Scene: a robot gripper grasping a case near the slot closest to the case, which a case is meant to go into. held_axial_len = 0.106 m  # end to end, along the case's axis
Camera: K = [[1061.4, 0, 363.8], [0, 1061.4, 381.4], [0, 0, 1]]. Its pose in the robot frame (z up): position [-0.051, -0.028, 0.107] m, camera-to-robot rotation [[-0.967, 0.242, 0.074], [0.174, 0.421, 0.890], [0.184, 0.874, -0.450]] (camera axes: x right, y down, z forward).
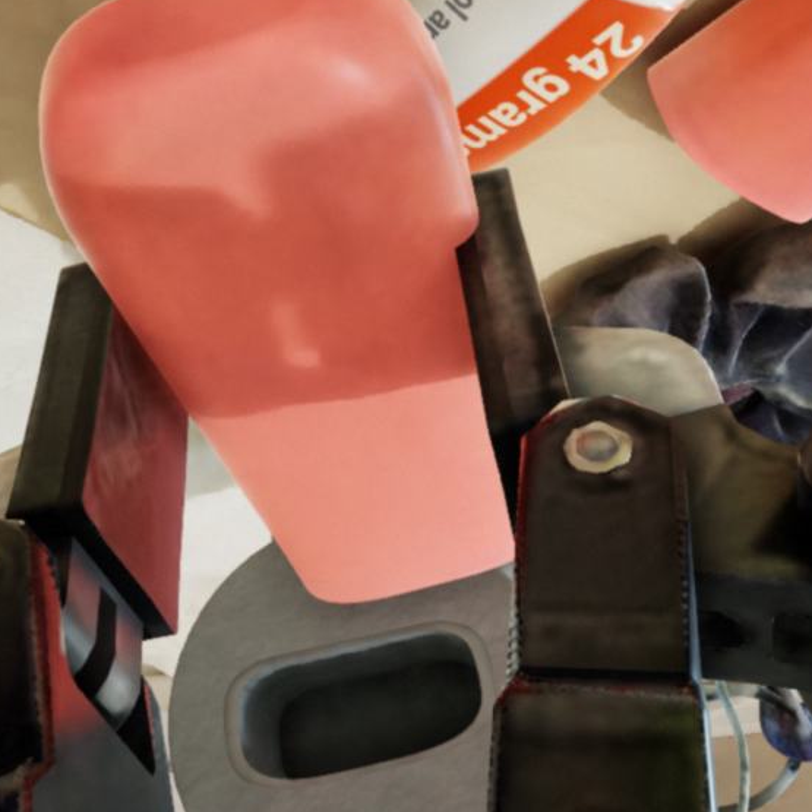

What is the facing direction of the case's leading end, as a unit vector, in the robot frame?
[-0.03, 1.00, 0.09]
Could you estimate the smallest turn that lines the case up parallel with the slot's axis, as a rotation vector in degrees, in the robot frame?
[-5, 0, -2]
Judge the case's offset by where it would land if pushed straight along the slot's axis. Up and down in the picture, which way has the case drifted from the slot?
Up
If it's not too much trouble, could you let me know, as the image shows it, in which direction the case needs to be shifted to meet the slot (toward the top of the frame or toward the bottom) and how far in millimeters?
Toward the bottom of the frame, 23.9 mm
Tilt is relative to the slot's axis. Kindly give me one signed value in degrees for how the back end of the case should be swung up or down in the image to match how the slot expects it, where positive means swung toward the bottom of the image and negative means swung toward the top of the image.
+5.0°
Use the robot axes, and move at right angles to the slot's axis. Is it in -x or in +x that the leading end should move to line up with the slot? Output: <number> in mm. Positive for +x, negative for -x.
18.5
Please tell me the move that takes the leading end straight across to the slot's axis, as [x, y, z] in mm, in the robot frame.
[18.5, 0.0, 20.8]
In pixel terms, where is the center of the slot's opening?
(358, 705)
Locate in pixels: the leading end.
(422, 531)
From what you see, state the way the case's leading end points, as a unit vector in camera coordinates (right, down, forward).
[0.22, 0.49, 0.84]
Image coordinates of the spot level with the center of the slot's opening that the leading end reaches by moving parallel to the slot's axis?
(437, 565)
